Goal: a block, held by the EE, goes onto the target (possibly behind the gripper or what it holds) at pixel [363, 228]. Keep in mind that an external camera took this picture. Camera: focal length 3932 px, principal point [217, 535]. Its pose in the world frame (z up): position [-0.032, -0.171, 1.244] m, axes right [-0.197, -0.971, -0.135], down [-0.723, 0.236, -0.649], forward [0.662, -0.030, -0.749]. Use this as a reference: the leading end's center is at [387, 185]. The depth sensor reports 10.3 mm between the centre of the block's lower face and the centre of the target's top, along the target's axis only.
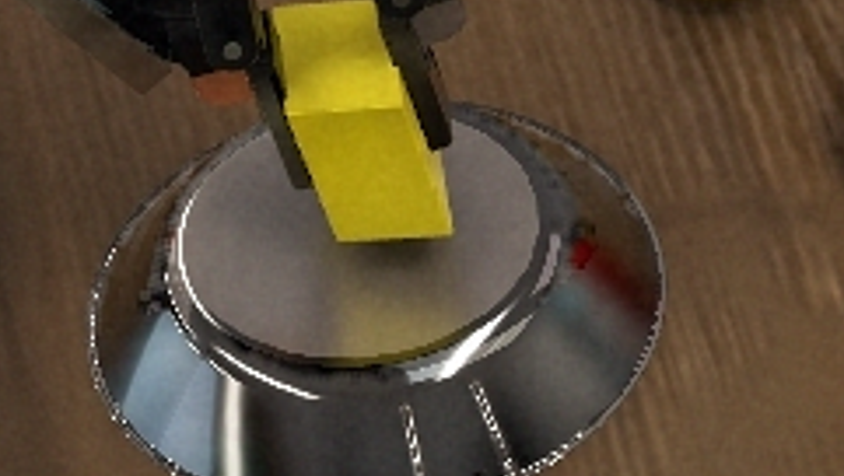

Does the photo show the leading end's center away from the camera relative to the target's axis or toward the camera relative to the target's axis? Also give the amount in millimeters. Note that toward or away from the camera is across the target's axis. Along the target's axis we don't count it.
2 mm away
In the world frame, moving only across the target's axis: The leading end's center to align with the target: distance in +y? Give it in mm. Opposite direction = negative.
7
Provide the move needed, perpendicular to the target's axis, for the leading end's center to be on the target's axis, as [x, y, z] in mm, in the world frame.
[-1.6, 7.2, 0.0]
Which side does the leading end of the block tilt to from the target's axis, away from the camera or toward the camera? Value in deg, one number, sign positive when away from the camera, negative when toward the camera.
-4
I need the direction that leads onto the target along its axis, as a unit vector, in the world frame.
[0.00, 0.00, -1.00]
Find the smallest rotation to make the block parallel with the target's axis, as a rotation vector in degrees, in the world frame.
[10, -5, 0]
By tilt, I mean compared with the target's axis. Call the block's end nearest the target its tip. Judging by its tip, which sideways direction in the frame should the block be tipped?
Left
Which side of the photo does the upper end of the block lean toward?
The left.
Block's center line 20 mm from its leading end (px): [362, 121]
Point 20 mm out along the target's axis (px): [353, 166]
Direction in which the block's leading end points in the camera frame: [0.31, 0.66, 0.68]
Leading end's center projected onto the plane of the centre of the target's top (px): [392, 216]
